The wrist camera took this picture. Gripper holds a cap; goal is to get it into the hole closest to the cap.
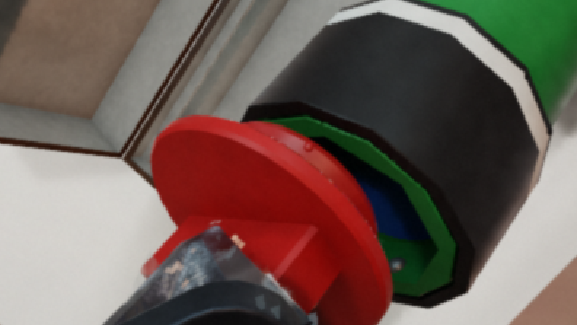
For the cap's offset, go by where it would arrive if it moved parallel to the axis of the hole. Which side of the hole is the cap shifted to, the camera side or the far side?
The camera side, 2.4 mm.

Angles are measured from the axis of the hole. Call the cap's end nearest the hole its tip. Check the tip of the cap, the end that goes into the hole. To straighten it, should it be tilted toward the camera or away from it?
Toward the camera

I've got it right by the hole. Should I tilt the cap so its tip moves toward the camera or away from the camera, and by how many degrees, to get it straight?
Tip toward the camera, 2°
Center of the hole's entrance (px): (343, 213)
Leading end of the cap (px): (297, 196)
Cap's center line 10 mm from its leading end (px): (270, 228)
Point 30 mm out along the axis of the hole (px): (262, 316)
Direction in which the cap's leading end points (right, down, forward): [0.57, -0.70, 0.44]
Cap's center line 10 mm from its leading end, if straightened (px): (270, 228)
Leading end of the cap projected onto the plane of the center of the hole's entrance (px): (310, 180)
